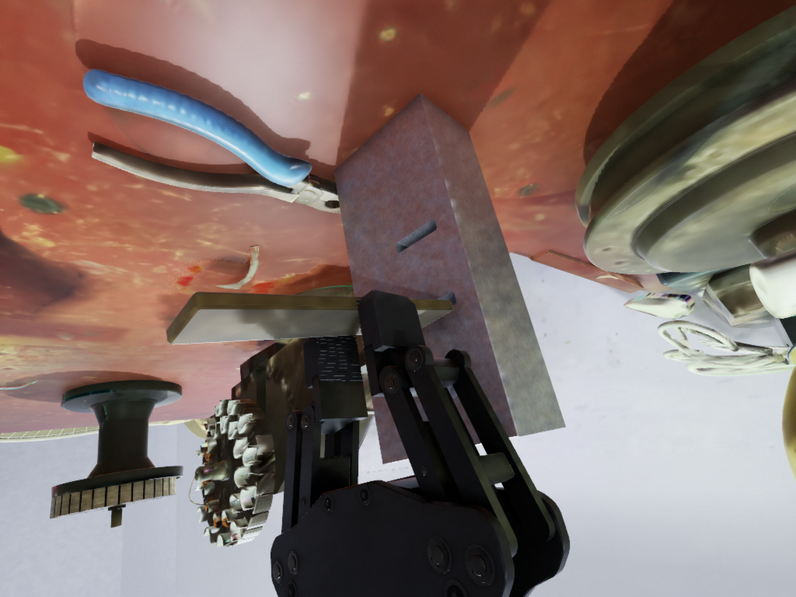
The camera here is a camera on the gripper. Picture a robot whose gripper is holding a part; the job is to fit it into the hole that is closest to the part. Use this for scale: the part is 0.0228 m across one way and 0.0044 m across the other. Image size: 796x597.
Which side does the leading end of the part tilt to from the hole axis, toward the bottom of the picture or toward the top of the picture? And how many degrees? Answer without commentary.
7.4° up

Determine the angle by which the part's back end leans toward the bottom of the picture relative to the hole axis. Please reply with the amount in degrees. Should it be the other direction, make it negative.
7.4

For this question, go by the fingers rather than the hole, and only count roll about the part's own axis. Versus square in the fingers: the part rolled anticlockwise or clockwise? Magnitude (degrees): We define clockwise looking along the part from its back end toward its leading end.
1.1° anticlockwise

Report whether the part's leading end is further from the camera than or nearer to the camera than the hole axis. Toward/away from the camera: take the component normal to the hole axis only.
Nearer

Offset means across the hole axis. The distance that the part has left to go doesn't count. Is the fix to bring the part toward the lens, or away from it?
Away from the lens, 3.8 mm.

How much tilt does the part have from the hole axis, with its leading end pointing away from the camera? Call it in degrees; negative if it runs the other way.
-0.7

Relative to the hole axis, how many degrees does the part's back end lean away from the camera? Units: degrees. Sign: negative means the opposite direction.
0.7

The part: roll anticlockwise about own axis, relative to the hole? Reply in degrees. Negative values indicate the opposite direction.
3.6

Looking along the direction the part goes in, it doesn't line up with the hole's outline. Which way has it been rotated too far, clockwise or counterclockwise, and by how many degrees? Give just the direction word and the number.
counterclockwise 3.6

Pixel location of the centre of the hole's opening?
[432, 308]

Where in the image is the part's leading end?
[433, 316]

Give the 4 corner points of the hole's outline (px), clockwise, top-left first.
[410, 312], [453, 290], [456, 303], [412, 324]

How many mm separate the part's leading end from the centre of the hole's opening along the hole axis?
3.2 mm

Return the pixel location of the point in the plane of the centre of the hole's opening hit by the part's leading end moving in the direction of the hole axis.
[438, 317]

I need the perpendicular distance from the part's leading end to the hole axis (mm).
5.0
